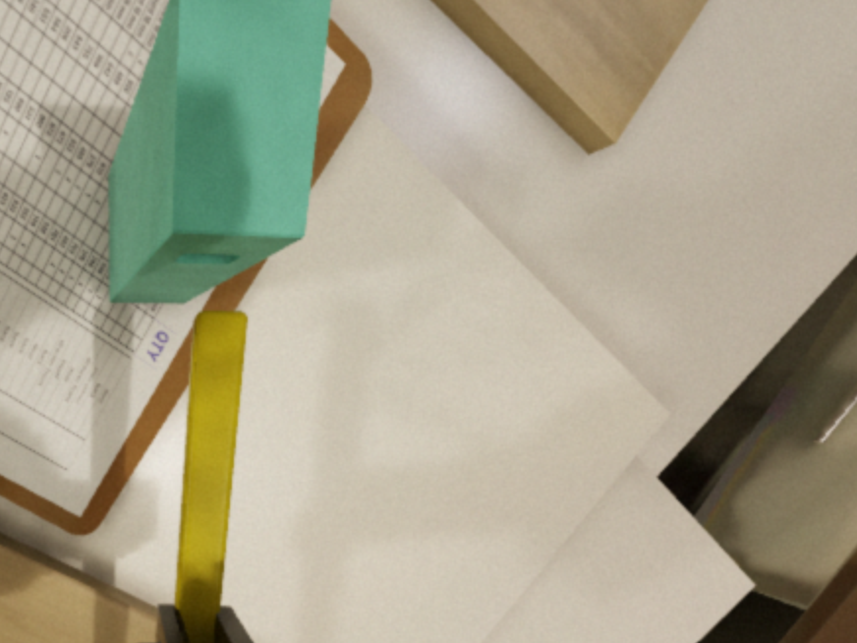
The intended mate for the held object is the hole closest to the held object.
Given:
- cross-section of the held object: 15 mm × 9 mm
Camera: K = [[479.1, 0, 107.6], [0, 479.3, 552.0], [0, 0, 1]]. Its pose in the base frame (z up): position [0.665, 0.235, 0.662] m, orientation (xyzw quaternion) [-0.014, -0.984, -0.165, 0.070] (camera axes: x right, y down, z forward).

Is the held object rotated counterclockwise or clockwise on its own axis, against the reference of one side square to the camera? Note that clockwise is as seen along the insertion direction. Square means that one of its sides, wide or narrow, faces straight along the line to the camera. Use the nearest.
Clockwise
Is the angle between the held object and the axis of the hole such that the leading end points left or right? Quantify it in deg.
Right, 1°
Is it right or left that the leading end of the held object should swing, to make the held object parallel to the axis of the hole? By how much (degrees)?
Left, 1°
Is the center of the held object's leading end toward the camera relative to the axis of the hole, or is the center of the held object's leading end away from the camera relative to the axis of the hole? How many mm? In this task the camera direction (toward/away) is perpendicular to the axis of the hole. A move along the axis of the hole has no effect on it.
Unclear from this view: probably between 7.0 mm toward and 3.0 mm away. A closer look or another angle would help.
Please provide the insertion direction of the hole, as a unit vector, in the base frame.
[0.00, -1.00, 0.00]
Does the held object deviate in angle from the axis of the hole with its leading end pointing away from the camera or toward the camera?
Away
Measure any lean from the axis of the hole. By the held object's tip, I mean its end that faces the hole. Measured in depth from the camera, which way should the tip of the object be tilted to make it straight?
Toward the camera
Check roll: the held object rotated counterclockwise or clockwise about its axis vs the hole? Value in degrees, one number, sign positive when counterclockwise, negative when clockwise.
10
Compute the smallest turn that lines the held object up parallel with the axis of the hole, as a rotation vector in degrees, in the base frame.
[-3, 0, 2]
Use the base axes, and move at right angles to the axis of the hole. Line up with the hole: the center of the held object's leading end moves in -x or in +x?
+x
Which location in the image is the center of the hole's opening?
[207, 259]
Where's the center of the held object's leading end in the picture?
[220, 312]
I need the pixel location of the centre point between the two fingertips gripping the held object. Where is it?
[192, 631]
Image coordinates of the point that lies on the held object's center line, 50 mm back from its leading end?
[206, 484]
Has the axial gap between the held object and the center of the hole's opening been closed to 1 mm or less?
No
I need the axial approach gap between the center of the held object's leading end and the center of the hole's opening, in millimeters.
13.4 mm
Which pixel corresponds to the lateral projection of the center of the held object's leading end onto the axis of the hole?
[204, 312]
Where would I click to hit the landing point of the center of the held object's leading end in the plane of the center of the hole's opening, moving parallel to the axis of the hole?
[224, 259]
